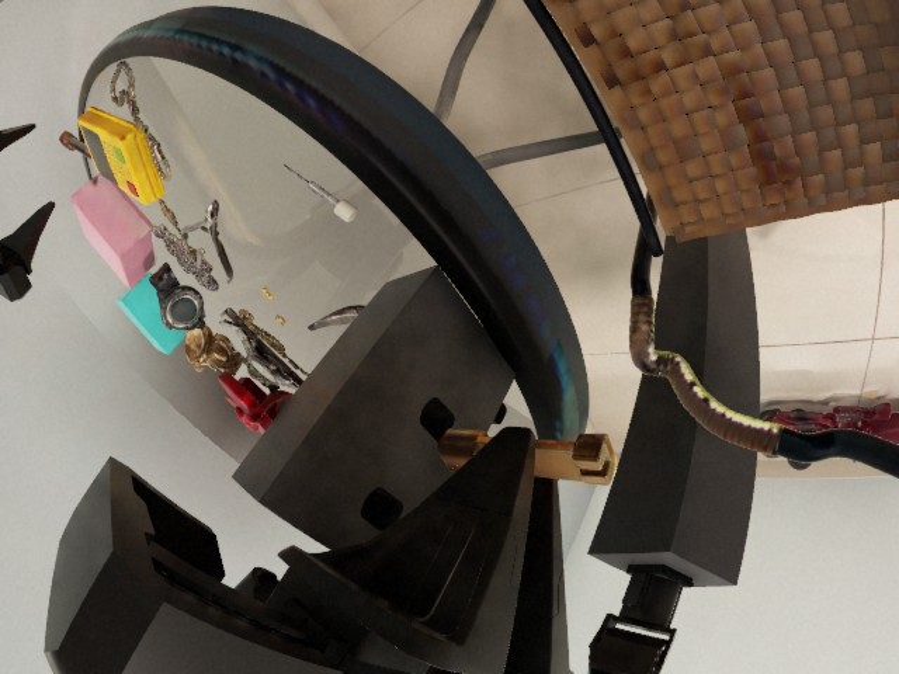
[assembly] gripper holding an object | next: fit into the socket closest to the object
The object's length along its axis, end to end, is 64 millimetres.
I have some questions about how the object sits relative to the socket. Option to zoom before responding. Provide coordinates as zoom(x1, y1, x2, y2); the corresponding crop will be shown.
zoom(350, 320, 610, 580)
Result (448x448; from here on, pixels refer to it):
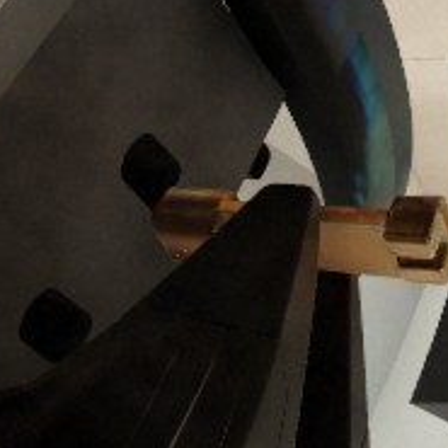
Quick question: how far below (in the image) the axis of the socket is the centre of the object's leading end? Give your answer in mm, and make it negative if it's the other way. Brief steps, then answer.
Leading end at [168, 222], socket at [150, 171]
Gap along the axis ≈ 14.9 mm
Pushed straight in, it lands at [125, 216]
Its miss has a component of 47.5 px toward the bottom of the picture
Scale that way ≈ 4.11 px/mm
Offset = 47.5 / 4.11 = 11.6 mm
So: 11.6
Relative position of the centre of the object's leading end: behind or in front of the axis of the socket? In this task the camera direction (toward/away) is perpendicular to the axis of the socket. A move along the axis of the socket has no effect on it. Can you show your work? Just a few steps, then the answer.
Leading end at [168, 222], socket at [150, 171]
Gap along the axis ≈ 14.9 mm
Pushed straight in, it lands at [125, 216]
Its miss has a component of 19.8 px toward the viewer
Scale that way ≈ 3.12 px/mm
Offset = 19.8 / 3.12 = 6.3 mm
So: in front
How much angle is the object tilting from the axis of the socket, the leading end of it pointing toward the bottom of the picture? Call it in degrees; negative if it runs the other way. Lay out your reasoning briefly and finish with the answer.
Leading end at [168, 222]
50 mm back along its center line: [376, 244]
If it were straight, that would be at [365, 247]
The difference has a component of 3.0 px toward the top of the picture
At about 5.57 px/mm, that's 3.0 / 5.57 = 0.5 mm
Its tail end leans asin(0.5 / 50) = 1° that way, so its leading end points toward the bottom of the picture
So: 1
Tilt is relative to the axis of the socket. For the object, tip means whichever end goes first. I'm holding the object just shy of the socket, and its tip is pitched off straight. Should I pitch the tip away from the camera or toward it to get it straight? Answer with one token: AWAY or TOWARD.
AWAY
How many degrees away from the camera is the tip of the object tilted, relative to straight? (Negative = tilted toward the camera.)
-5°
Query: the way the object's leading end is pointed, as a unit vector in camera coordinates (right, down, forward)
[-0.75, 0.09, 0.66]
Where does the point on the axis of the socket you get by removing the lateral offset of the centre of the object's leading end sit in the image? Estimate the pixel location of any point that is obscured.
[194, 174]
